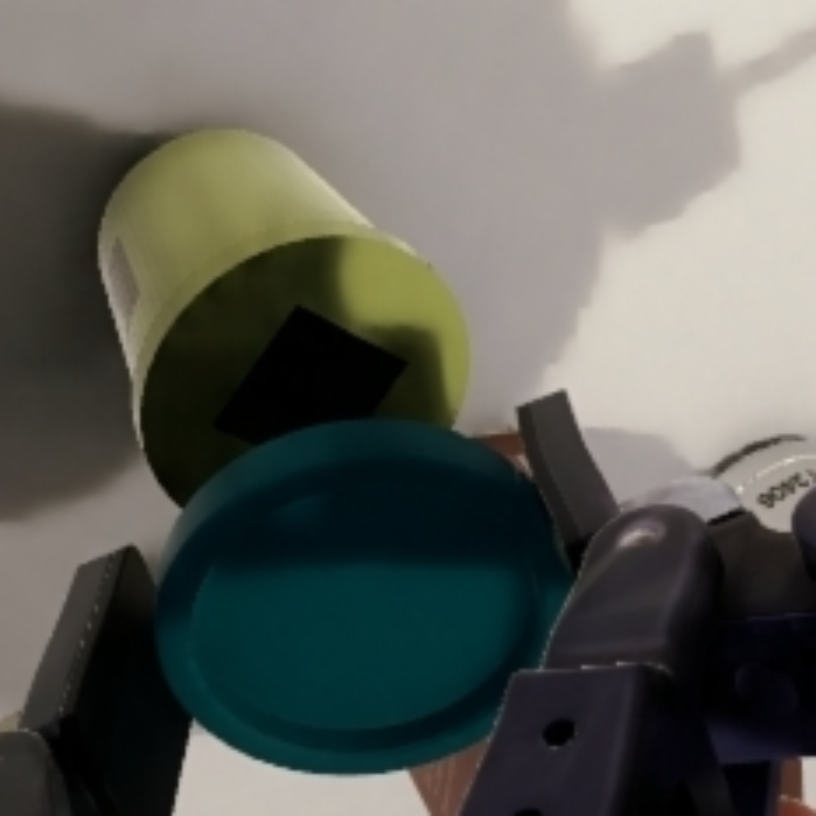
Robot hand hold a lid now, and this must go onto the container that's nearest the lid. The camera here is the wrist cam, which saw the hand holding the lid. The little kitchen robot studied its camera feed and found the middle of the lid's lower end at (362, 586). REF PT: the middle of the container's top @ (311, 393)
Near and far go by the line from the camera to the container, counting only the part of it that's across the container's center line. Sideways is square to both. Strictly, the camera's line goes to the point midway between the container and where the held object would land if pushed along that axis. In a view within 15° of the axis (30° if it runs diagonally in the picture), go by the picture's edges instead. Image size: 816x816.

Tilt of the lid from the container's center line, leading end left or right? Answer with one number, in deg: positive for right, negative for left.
15
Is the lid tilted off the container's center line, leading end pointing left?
no
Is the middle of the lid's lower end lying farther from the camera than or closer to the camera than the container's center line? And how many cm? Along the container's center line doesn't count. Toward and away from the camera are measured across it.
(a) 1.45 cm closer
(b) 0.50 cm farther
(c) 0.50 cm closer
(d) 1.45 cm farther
d
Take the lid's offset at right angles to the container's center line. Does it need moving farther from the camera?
No.
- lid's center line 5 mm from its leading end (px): (365, 615)
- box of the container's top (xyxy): [138, 236, 471, 540]
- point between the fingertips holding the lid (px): (350, 527)
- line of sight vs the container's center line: 37 degrees
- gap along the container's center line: 1.99 cm
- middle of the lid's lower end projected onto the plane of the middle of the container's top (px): (311, 494)
